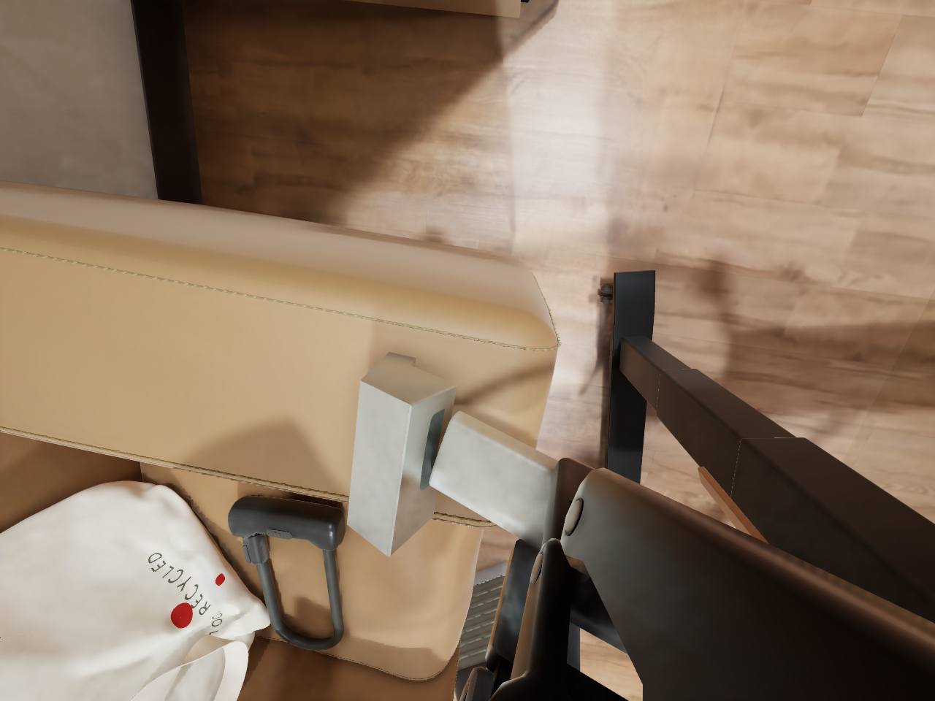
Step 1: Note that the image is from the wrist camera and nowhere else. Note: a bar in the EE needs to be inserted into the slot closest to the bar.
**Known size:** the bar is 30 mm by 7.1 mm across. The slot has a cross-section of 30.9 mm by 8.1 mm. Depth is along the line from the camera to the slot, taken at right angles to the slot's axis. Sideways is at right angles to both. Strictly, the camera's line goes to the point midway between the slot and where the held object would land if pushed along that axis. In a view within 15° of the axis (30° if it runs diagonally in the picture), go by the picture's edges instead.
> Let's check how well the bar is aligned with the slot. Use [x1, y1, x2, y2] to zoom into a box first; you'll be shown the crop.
[390, 390, 570, 570]
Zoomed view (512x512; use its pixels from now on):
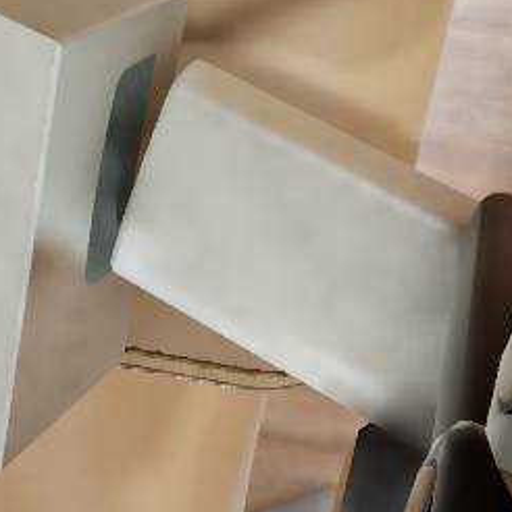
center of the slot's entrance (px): (117, 175)
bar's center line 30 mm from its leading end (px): (375, 294)
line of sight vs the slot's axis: 64°
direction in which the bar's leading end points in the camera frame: [-0.88, -0.41, 0.24]
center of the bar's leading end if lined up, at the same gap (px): (137, 186)
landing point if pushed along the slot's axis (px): (125, 157)
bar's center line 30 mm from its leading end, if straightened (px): (371, 289)
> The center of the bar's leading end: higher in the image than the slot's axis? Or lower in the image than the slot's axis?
higher
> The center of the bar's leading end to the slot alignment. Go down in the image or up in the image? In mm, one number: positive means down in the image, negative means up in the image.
2.3
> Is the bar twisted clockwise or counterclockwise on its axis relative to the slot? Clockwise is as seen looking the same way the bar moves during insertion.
counterclockwise
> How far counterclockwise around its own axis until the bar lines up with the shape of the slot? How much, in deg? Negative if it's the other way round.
-2
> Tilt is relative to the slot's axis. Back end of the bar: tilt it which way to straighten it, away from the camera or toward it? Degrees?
Toward the camera, 15°
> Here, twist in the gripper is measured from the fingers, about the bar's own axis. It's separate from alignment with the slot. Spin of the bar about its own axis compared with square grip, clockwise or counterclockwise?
counterclockwise
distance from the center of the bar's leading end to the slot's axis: 2.3 mm
